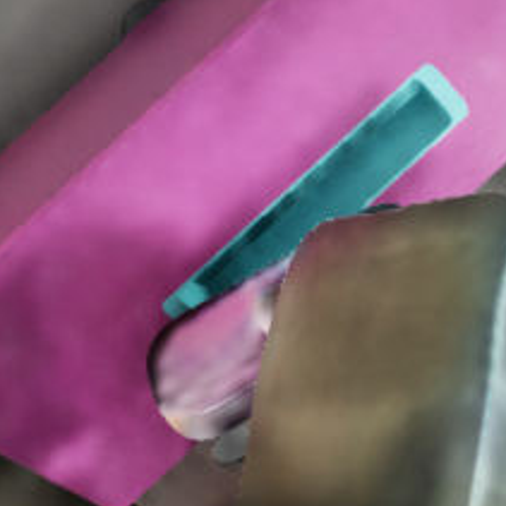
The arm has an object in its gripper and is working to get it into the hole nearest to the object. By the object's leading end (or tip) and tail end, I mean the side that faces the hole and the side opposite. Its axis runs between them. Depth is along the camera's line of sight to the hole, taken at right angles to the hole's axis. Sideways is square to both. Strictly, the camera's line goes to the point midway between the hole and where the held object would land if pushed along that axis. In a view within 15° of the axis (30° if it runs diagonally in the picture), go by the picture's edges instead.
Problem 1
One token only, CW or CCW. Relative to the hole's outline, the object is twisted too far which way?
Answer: CW
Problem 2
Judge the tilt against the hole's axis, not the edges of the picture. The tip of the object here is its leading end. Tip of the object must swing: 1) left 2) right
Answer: 1
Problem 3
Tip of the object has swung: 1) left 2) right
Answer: 2
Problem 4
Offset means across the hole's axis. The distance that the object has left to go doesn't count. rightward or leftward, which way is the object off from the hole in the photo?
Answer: leftward
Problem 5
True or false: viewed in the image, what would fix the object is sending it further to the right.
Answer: True
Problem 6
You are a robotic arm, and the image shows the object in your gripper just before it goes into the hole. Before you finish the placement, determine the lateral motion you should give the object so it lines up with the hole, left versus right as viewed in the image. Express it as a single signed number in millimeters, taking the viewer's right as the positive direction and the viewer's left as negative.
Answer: +6.6 mm
